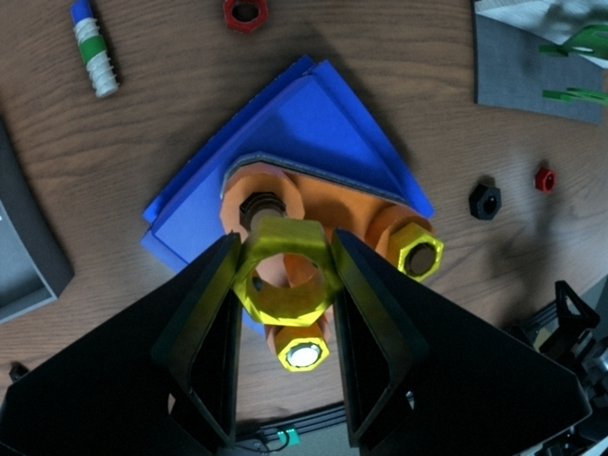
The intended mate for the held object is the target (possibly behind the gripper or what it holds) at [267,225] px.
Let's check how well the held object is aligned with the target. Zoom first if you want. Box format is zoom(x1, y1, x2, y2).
zoom(180, 180, 330, 330)
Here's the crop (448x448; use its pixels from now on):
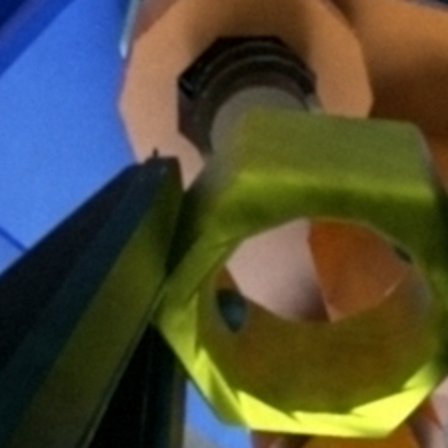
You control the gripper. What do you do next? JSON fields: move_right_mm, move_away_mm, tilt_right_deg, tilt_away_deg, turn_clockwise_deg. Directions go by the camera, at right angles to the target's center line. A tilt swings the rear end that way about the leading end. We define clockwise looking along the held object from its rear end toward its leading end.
{"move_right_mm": -3.1, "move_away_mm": 3.3, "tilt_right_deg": 9, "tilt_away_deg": 1, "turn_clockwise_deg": 0}
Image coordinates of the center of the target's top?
x=262, y=136
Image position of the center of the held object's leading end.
x=317, y=237
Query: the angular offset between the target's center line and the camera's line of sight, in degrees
23
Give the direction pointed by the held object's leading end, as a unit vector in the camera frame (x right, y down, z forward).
[-0.06, -0.41, 0.91]
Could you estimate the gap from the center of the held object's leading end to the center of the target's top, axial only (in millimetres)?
39
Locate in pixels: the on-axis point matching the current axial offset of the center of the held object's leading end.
x=298, y=269
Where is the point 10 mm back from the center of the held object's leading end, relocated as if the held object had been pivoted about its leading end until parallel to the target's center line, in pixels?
x=333, y=285
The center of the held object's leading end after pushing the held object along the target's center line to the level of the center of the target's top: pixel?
x=276, y=110
